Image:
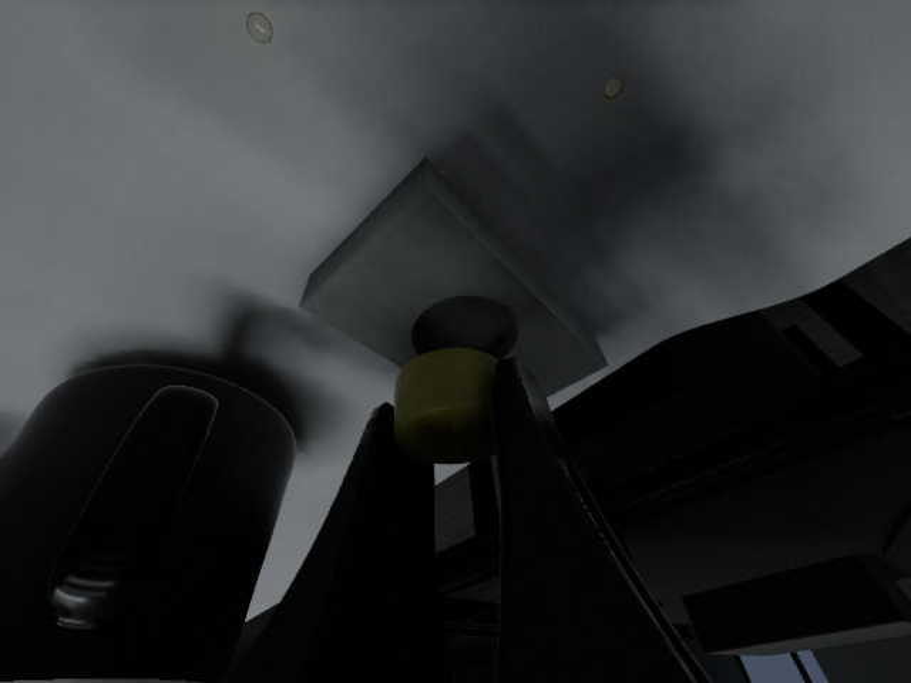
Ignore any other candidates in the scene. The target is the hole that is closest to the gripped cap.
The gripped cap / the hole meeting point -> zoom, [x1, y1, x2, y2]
[360, 170, 650, 460]
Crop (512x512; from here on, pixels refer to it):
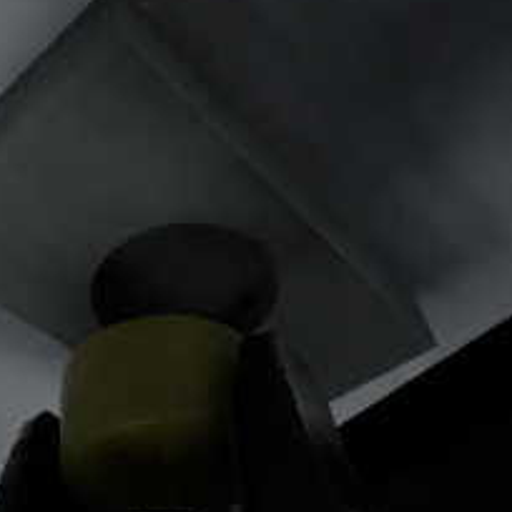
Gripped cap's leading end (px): (162, 381)
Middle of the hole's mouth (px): (184, 296)
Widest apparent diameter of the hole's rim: 190 px
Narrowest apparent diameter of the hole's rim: 134 px
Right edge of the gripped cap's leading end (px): (261, 371)
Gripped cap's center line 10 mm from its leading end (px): (165, 436)
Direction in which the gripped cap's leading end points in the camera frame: [-0.06, -0.73, 0.68]
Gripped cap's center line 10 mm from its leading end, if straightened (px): (166, 435)
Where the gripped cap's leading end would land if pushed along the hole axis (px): (155, 287)
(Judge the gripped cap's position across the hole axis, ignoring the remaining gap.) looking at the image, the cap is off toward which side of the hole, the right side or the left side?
the left side
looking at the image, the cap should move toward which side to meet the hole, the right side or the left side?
the right side
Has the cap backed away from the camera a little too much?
No
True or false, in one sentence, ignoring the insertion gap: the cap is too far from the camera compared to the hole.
False, it is not too far from the camera.
